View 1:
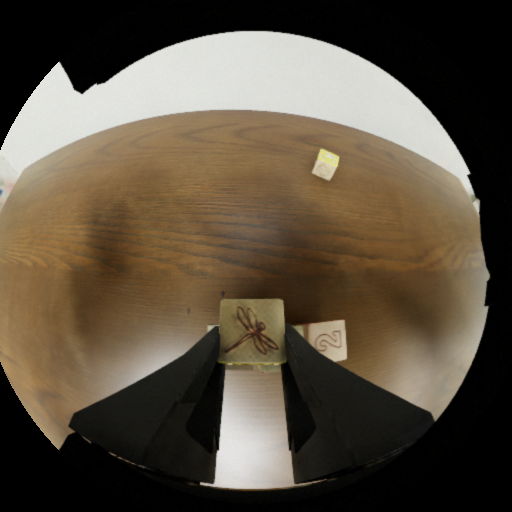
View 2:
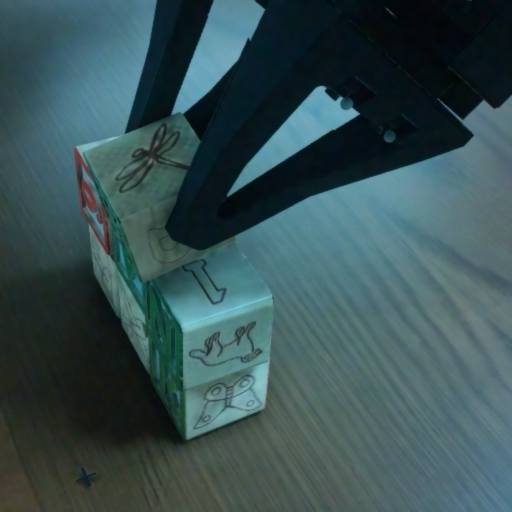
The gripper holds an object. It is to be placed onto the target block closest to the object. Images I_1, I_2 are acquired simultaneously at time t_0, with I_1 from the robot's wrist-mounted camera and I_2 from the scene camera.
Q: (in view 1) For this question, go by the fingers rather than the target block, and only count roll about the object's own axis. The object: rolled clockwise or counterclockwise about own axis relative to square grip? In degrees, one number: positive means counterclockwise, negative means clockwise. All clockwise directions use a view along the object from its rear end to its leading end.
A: -0.8
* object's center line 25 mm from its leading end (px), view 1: x=252, y=332
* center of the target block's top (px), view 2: x=207, y=279

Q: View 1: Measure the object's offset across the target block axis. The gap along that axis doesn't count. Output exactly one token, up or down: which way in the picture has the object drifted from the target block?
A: up

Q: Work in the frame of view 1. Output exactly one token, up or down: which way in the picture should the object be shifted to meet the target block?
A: down

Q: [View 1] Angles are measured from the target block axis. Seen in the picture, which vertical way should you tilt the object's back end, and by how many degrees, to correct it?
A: Down, 12.7°

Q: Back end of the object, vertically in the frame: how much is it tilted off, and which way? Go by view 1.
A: 12.7°, up
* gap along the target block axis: 9.8 mm

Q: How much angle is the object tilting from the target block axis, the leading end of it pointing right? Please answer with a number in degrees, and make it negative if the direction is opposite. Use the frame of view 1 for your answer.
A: 5.3
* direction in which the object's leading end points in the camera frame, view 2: [0.10, 0.60, 0.79]
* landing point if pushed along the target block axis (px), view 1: x=252, y=339
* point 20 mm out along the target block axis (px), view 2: x=208, y=228
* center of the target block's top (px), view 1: x=230, y=347

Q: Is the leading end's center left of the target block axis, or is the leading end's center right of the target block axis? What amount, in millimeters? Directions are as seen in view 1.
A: right, 14.1 mm

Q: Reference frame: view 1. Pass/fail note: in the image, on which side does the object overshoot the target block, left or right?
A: Right
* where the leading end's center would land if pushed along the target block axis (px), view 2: x=171, y=254
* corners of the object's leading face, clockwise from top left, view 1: x=229, y=316, x=277, y=315, x=279, y=364, x=227, y=364
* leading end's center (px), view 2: x=170, y=230
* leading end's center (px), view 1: x=253, y=340
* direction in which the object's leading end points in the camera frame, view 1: [0.01, 0.56, 0.83]

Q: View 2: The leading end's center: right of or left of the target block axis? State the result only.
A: left

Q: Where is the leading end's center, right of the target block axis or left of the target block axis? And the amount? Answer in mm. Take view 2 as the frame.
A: left, 10.9 mm

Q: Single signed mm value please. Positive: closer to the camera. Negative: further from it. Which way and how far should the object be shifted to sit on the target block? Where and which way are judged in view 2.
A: 10.7

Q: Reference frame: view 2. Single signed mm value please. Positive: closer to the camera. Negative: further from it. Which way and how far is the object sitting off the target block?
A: -10.7
